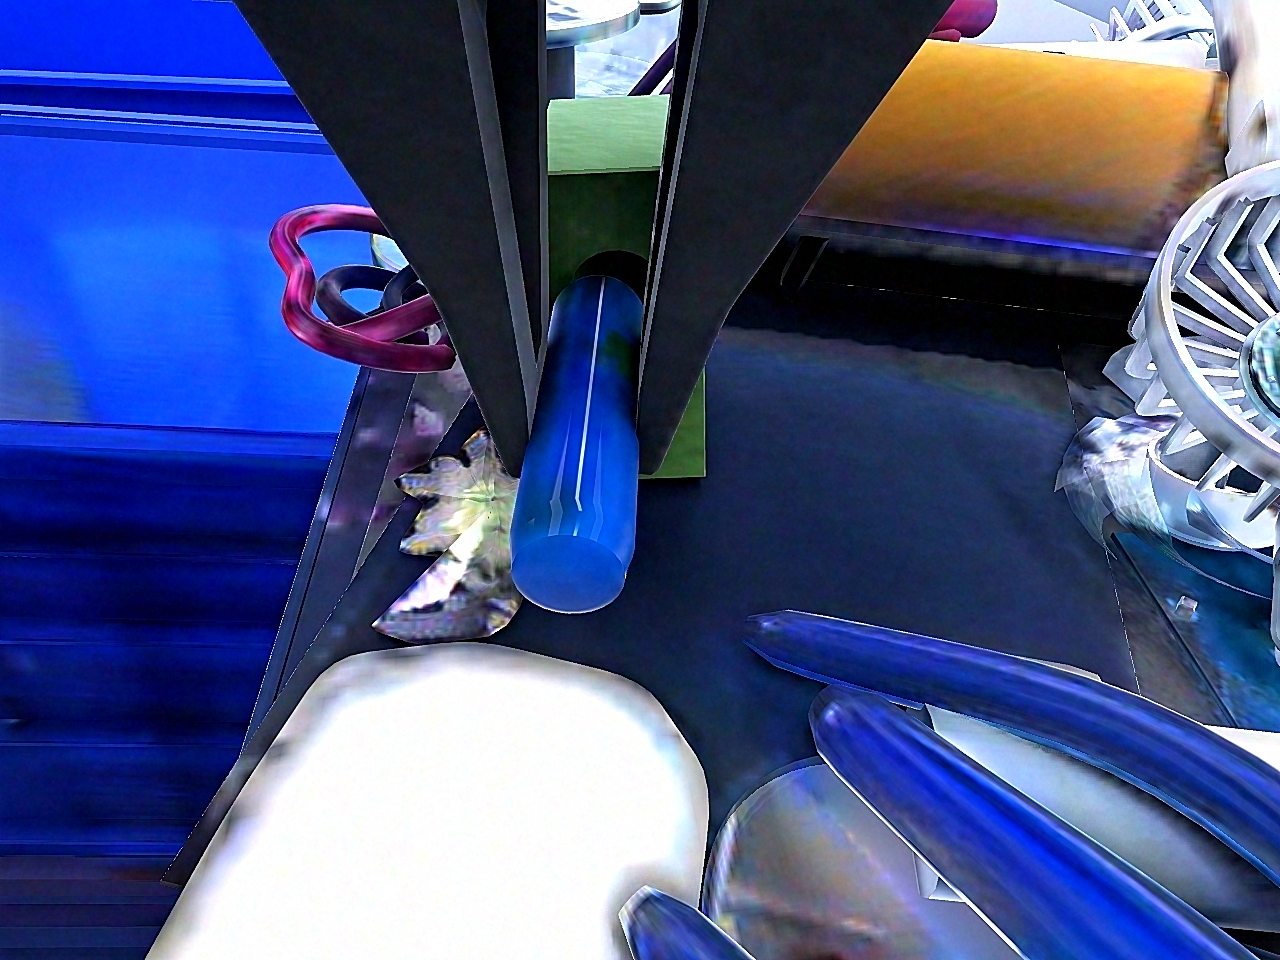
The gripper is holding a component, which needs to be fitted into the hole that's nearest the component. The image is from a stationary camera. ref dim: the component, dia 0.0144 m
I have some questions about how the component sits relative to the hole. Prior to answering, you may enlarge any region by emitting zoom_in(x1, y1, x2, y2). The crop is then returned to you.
zoom_in(390, 70, 830, 510)
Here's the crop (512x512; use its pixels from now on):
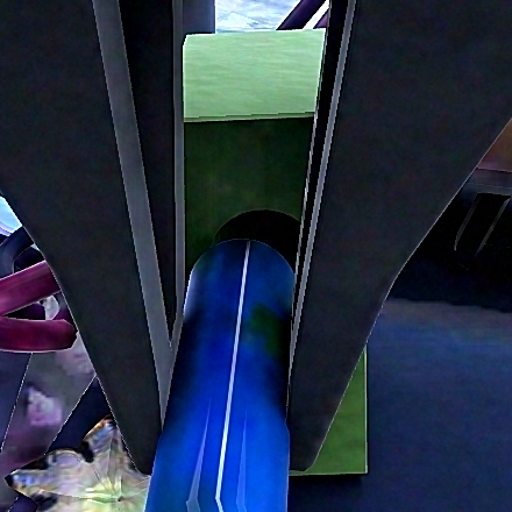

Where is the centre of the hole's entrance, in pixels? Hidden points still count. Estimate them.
[264, 262]

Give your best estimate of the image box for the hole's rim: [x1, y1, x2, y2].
[208, 210, 320, 312]

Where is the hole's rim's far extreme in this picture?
[259, 312]

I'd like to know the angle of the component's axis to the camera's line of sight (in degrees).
31 degrees

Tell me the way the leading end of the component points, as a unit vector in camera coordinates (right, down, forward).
[0.03, -0.65, 0.76]

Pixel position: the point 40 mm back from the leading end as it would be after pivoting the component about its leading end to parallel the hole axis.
[226, 454]

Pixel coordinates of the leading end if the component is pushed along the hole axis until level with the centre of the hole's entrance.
[244, 274]

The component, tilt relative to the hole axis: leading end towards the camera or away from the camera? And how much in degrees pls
Towards, 4 degrees

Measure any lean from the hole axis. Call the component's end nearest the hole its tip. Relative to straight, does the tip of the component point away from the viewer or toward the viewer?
toward

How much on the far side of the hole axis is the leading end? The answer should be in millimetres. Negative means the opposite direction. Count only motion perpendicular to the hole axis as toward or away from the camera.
2.0

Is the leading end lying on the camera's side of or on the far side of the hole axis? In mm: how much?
Far side, 2.0 mm

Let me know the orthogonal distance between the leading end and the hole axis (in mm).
3.2 mm
